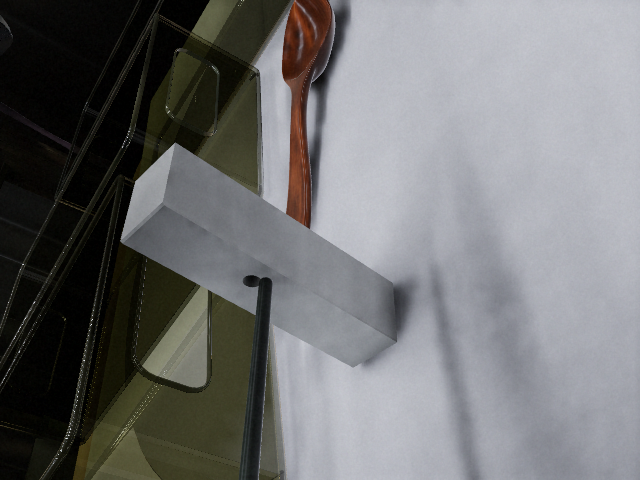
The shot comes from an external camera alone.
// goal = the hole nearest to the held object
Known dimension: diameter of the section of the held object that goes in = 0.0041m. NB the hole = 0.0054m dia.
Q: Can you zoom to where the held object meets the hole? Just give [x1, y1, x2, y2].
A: [220, 240, 330, 350]
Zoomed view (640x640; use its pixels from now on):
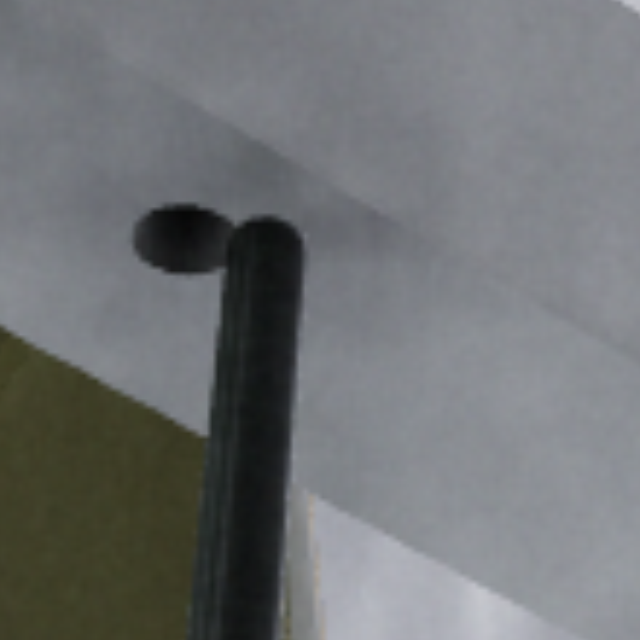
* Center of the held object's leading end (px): [269, 231]
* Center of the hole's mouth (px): [186, 240]
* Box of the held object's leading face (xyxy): [228, 204, 309, 256]
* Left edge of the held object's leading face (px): [228, 227]
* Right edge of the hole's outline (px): [241, 244]
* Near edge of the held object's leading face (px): [271, 204]
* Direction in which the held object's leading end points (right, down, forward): [0.02, -0.73, 0.68]
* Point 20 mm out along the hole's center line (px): [158, 577]
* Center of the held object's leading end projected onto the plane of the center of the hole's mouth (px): [270, 208]

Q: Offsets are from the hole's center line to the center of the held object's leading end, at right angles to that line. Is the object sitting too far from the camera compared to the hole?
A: No

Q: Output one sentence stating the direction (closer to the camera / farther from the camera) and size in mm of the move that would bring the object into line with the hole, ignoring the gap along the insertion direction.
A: Move it 3 mm farther from the camera.
